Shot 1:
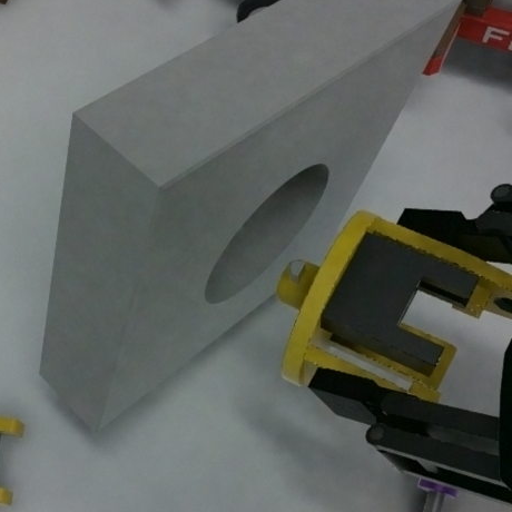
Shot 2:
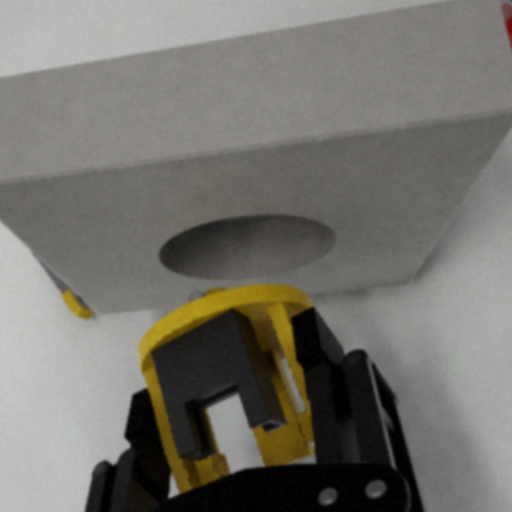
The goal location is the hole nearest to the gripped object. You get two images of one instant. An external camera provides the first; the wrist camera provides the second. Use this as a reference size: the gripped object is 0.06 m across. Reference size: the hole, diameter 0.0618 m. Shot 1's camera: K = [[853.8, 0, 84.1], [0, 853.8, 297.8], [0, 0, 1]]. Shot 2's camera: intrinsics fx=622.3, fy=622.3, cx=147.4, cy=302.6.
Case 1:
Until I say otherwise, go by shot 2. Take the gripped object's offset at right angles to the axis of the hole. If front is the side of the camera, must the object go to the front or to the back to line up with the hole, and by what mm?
To the back, 3.6 mm.
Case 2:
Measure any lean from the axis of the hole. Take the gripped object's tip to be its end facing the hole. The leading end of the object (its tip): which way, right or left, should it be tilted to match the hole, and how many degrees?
Right, 13°
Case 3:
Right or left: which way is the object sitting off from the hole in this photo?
left
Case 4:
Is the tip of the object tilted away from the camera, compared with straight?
Yes
